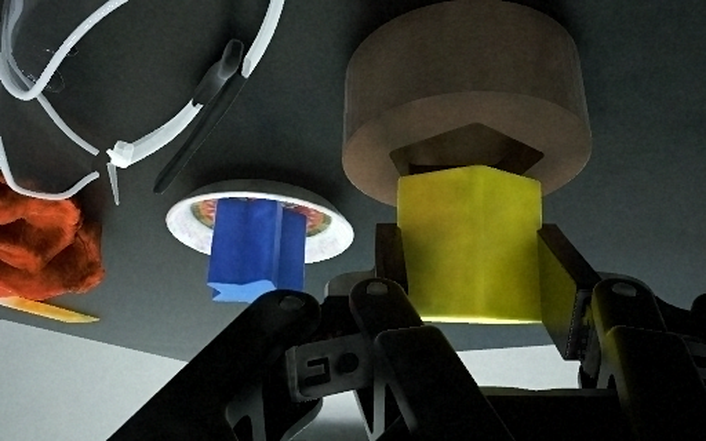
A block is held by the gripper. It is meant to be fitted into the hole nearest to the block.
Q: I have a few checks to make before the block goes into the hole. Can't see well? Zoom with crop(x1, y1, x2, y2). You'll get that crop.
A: crop(320, 40, 600, 320)
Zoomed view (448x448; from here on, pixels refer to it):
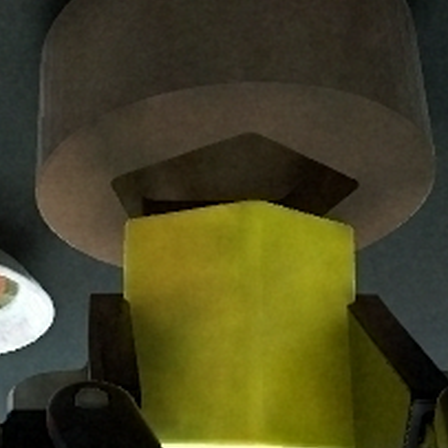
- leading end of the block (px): [233, 232]
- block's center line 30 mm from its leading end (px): [233, 395]
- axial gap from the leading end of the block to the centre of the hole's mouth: 8 mm
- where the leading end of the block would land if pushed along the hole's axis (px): [231, 195]
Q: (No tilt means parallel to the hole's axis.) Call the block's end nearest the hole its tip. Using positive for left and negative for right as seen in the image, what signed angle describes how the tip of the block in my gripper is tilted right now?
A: -3°
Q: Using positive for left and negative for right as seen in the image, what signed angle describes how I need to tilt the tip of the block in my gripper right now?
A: 3°
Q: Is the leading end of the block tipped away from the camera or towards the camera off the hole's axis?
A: towards
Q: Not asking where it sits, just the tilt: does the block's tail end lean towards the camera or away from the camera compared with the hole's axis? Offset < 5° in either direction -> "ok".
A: away
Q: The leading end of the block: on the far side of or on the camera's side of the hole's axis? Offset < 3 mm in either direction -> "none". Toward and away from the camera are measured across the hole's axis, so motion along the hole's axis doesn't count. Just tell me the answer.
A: none
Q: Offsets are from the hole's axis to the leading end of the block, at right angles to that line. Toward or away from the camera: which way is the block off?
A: Toward the camera
